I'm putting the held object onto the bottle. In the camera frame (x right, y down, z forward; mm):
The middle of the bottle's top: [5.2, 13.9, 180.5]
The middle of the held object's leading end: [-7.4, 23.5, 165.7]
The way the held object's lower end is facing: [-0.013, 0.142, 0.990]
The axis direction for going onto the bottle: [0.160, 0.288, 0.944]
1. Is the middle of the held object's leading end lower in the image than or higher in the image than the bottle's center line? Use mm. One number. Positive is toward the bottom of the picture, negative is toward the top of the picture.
13.5

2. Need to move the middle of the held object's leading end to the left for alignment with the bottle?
No

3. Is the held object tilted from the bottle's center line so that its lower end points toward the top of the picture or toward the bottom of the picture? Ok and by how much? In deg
9° up

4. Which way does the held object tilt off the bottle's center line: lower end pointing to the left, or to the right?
Left
